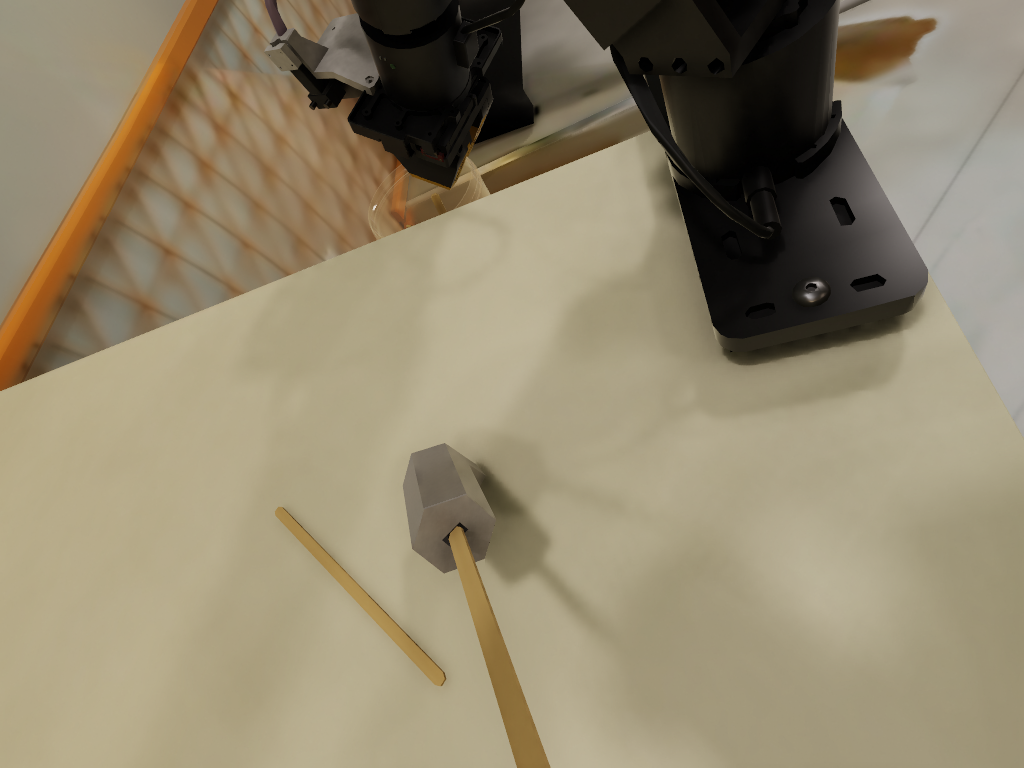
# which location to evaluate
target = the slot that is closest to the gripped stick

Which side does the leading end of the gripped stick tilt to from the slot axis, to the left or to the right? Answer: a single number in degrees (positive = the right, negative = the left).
0
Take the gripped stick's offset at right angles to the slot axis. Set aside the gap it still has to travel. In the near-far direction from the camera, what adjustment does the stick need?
Move it farther from the camera.
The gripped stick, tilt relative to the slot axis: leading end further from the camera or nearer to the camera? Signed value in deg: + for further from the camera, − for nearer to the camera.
0
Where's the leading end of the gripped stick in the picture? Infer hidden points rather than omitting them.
[454, 530]
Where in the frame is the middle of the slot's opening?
[455, 534]
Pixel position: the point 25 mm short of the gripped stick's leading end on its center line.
[468, 571]
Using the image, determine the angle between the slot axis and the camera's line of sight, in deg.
30
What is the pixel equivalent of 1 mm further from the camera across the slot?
2.7
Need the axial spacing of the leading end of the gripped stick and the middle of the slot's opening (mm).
1.4
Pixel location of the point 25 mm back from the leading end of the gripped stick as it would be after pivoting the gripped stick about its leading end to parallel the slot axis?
[468, 572]
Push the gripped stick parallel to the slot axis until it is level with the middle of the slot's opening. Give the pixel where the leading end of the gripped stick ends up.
[454, 528]
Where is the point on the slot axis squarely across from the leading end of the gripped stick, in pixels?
[455, 536]
